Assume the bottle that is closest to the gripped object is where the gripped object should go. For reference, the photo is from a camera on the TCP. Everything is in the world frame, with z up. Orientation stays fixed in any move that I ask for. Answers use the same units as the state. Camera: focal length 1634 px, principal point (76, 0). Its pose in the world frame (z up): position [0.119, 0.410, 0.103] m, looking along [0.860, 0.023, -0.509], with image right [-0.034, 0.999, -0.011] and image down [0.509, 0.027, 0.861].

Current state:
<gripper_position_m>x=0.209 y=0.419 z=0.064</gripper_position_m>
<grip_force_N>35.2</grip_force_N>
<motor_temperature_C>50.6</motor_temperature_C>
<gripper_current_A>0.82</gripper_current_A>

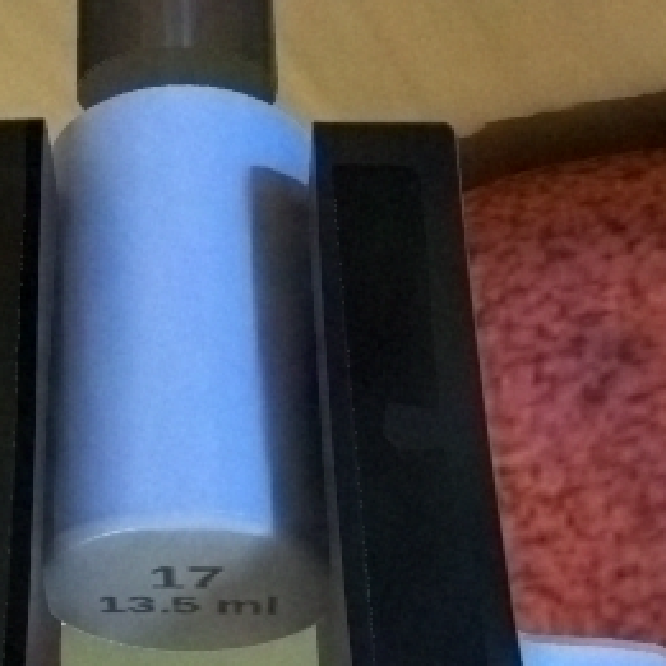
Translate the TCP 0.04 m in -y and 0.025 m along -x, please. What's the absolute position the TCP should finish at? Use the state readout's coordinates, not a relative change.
x=0.184 y=0.379 z=0.064
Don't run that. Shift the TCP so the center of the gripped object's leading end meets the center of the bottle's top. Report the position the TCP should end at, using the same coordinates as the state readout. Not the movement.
x=0.209 y=0.419 z=0.058
